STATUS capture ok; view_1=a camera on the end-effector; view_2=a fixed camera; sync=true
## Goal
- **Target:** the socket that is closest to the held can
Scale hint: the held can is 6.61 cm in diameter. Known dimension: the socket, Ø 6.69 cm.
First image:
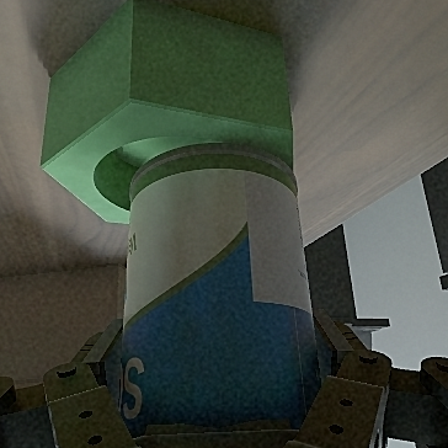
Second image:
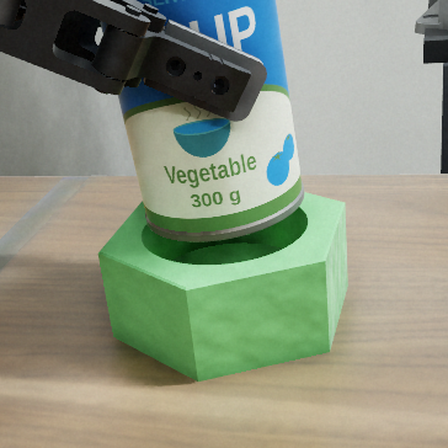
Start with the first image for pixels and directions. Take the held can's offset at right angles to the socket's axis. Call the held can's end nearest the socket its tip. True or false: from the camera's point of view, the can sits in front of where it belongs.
False
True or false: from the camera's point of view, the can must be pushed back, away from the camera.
False
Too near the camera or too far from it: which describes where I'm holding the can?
Too far from it.
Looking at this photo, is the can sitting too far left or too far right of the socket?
It's sitting too far right.
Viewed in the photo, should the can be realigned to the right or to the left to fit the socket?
Left
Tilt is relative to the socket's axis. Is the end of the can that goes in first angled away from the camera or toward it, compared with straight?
away
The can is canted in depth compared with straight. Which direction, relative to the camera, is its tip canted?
Away from the camera
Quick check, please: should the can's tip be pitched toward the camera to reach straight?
Yes
